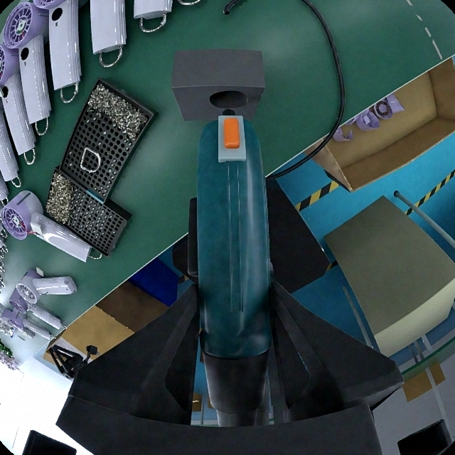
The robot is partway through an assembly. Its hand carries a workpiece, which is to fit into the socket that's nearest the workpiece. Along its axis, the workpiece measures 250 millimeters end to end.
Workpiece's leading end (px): x=228, y=113
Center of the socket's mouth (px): x=228, y=100
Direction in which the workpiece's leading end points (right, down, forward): [-0.02, -0.96, 0.27]
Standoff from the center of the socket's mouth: 10.1 mm
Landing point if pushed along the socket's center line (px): x=228, y=101
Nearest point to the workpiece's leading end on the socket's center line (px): x=229, y=112
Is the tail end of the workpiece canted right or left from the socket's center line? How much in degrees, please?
Right, 1°
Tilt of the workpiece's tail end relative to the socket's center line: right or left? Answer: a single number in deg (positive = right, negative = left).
1
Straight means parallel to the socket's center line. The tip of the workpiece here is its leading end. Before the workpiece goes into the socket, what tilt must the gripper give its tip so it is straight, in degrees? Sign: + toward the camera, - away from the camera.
+20°
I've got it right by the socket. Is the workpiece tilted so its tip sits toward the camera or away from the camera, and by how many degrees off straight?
Tip away from the camera, 20°
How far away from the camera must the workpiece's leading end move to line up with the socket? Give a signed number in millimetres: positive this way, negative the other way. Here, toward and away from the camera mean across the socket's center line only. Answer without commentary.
-1.7
